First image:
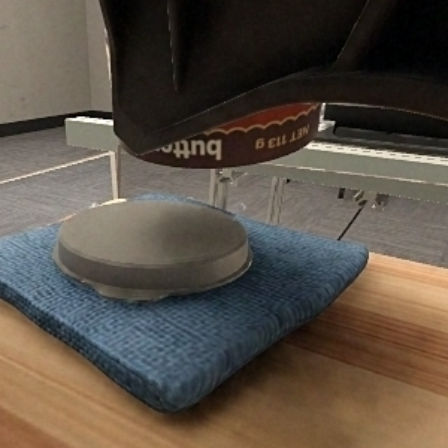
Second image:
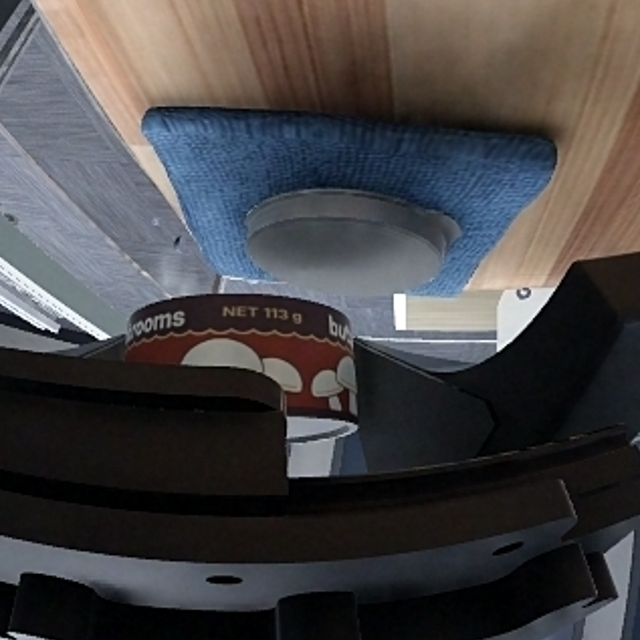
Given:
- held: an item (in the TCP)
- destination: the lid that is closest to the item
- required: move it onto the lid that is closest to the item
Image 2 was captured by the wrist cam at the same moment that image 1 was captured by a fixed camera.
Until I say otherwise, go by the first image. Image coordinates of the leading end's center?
x=215, y=127

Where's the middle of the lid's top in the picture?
x=152, y=226

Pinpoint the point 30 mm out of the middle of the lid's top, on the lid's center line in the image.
x=153, y=128

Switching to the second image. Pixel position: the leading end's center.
x=239, y=334

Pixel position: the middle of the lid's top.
x=343, y=264

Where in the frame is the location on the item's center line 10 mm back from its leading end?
x=239, y=366

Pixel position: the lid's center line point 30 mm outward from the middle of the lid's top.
x=331, y=355

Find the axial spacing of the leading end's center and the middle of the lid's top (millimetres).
28 mm

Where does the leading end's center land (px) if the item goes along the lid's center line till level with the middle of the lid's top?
x=256, y=251

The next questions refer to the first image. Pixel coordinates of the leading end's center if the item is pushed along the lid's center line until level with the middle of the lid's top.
x=209, y=210

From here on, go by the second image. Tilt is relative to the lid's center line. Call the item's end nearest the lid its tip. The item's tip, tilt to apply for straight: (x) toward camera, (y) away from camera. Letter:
x

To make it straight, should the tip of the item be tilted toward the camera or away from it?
The tip should be tilted 3.8° toward the camera.

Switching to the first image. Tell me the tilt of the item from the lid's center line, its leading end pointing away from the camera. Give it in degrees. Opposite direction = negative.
10.4

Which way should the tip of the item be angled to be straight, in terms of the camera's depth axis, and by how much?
Toward the camera, 10.4°
